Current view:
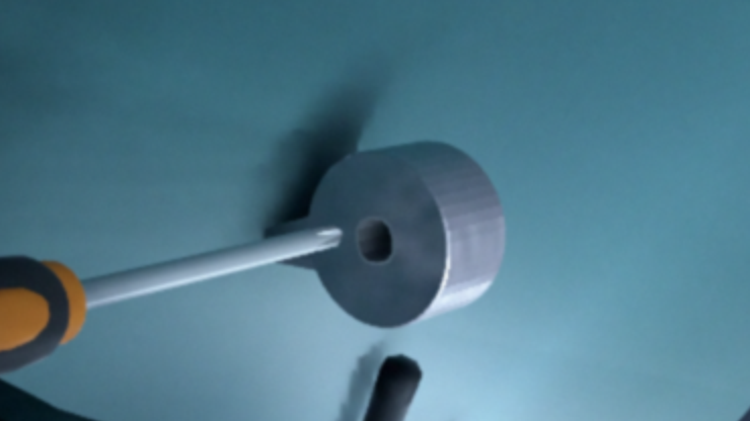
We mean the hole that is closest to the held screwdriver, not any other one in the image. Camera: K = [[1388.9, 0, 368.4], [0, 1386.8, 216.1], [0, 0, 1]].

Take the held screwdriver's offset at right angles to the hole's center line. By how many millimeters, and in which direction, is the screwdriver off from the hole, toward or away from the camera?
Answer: 6 mm away from the camera
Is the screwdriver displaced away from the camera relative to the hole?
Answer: Yes
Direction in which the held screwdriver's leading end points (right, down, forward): [0.47, -0.10, 0.88]
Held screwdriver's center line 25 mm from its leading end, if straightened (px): [246, 256]
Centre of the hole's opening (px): [374, 240]
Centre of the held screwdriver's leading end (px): [339, 233]
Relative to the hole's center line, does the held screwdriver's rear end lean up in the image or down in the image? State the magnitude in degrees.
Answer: 0 degrees
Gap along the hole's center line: 2 mm
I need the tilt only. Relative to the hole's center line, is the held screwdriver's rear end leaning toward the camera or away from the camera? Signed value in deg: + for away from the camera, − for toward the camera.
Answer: -11
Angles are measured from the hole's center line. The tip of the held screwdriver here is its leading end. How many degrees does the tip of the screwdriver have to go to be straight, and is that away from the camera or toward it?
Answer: 11°, toward the camera
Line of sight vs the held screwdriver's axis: 30 degrees
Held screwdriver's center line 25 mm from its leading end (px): [268, 250]
